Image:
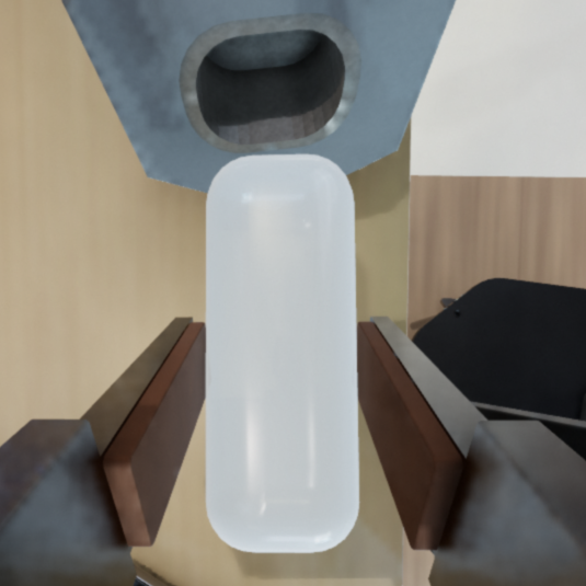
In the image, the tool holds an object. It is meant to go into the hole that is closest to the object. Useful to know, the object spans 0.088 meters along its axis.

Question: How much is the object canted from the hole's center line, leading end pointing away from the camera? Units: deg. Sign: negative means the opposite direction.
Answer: -7
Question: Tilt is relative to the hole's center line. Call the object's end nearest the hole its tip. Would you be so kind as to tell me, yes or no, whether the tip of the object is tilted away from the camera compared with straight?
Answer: No
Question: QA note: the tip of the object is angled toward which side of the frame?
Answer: Right
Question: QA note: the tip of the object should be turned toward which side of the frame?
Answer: Left
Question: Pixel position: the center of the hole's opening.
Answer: (270, 95)
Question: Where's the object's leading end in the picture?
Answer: (279, 169)
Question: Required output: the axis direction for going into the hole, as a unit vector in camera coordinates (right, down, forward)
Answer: [-0.11, -0.98, 0.18]
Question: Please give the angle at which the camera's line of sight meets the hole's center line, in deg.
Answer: 41°
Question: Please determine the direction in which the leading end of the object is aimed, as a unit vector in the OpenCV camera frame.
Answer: [-0.01, -1.00, 0.04]
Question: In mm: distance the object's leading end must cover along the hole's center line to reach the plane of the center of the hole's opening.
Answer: 20.8 mm
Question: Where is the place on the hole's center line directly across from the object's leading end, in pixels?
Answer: (280, 168)
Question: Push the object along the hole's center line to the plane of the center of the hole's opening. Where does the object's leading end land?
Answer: (270, 96)
